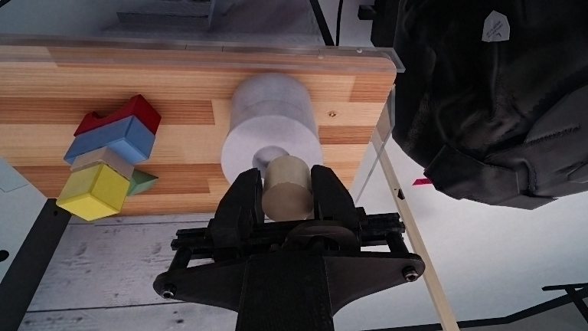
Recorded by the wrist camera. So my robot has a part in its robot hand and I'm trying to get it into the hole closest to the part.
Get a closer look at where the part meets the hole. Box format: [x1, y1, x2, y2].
[190, 80, 350, 240]
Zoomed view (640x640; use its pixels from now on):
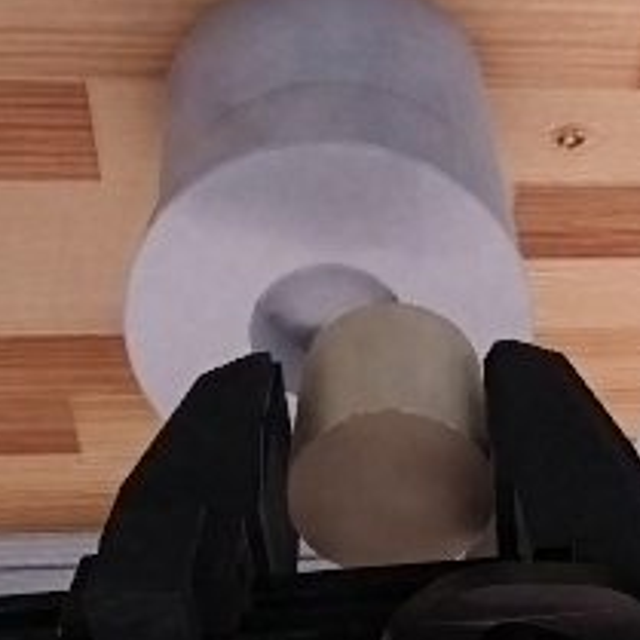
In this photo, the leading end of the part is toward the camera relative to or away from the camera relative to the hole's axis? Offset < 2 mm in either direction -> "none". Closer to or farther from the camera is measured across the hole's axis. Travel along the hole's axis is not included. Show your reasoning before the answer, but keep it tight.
Leading end at (391,380), hole at (329,335)
Gap along the axis ≈ 36.9 mm
Pushed straight in, it lands at (390,273)
Its miss has a component of 64.3 px toward the camera
Scale that way ≈ 4.78 px/mm
Offset = 64.3 / 4.78 = 13.5 mm
Final answer: toward
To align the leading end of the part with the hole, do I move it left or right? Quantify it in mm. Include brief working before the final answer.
Leading end at (391,380), hole at (329,335)
Gap along the axis ≈ 36.9 mm
Pushed straight in, it lands at (390,273)
Its miss has a component of 58.3 px right
Scale that way ≈ 5.42 px/mm
Offset = 58.3 / 5.42 = 10.8 mm
Final answer: left, 10.8 mm
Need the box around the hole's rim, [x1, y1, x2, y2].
[248, 263, 409, 403]
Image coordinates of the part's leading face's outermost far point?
(387,455)
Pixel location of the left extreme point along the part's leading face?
(301,377)
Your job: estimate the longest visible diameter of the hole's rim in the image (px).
161 px
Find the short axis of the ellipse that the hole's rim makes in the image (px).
139 px
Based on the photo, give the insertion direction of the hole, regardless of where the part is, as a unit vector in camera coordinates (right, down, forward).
[-0.03, -0.50, 0.87]
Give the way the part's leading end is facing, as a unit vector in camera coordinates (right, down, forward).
[-0.02, -0.49, 0.87]
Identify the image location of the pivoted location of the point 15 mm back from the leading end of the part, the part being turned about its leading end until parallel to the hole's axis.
(392,436)
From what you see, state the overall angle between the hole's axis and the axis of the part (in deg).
1 degree
